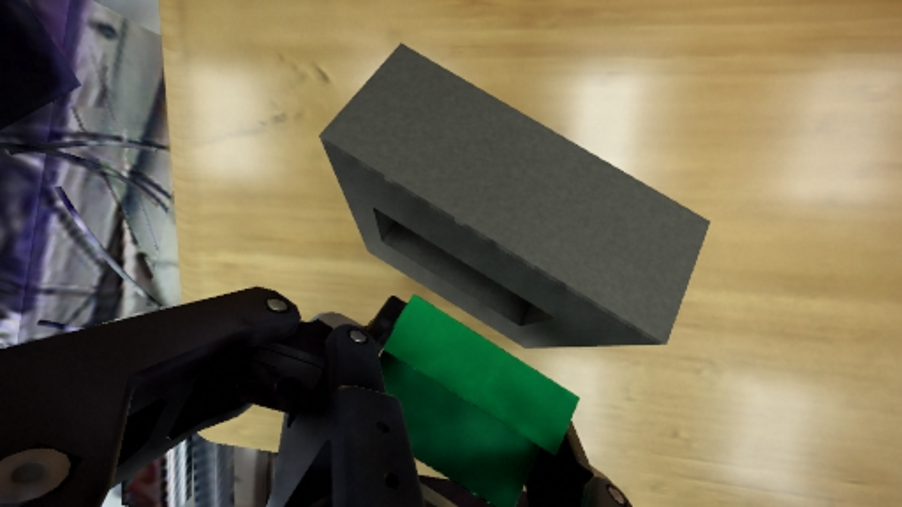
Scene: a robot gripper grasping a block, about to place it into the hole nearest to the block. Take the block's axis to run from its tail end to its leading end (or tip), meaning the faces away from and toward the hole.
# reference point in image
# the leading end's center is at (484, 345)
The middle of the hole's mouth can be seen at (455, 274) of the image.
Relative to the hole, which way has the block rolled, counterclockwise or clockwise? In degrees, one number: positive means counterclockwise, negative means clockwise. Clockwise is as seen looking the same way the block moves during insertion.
-5

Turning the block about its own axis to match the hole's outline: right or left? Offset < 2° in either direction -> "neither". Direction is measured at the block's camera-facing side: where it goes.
left

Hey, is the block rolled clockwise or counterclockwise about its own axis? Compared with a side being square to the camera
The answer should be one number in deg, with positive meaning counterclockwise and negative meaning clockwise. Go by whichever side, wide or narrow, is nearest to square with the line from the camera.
-15

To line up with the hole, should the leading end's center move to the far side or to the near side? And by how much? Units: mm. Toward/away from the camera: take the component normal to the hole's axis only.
Unclear from this view: somewhere between 12.0 mm to the near side and 1.0 mm to the near side. A closer look or another angle would help.

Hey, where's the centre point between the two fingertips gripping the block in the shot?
(462, 363)

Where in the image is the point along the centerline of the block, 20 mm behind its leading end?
(456, 397)

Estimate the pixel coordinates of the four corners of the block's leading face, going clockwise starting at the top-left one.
(413, 293), (581, 398), (538, 385), (407, 302)

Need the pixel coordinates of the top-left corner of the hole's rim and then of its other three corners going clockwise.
(372, 206), (555, 318), (519, 326), (381, 241)

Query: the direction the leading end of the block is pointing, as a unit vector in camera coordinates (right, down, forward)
[0.50, -0.81, 0.30]

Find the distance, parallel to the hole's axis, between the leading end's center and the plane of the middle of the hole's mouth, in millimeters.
16.0 mm

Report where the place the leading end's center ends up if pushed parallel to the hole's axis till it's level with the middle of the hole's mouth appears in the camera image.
(505, 307)

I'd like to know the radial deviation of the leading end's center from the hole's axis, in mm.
22.3
